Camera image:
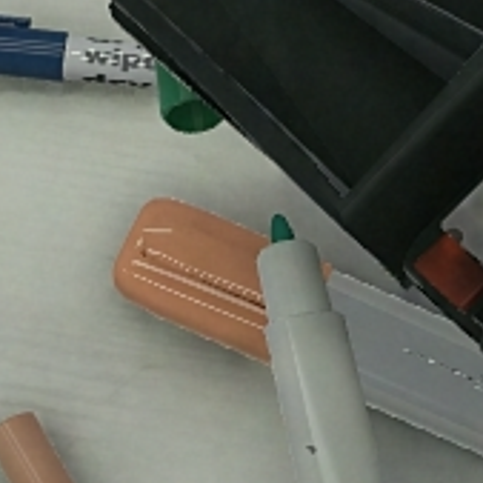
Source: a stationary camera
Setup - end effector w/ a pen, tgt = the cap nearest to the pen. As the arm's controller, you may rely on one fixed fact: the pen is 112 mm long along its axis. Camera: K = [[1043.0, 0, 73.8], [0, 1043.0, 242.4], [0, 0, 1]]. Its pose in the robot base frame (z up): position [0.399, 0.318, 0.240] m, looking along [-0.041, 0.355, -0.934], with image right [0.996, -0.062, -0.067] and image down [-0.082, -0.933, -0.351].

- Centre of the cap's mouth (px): [196, 115]
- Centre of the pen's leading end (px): [277, 213]
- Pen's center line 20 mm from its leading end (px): [304, 334]
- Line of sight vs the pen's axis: 69°
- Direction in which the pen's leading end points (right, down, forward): [-0.14, -0.92, 0.37]
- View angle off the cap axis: 60°
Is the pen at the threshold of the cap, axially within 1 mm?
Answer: No
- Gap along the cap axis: 19 mm
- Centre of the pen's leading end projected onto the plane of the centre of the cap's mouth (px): [261, 107]
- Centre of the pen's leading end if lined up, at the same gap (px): [209, 221]
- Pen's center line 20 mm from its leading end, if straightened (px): [295, 334]
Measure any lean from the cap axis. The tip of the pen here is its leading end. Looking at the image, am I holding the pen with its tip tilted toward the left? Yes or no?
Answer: Yes
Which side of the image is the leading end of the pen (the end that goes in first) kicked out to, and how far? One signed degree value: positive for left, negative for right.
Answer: 4°
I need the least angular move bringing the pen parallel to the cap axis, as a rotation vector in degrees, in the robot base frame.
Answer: [-2, 0, -4]
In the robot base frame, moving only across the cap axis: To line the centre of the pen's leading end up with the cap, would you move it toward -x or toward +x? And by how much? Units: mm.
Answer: 11 mm -x
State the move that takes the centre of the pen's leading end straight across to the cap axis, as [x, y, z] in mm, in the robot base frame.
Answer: [-10.6, 0.0, -0.8]
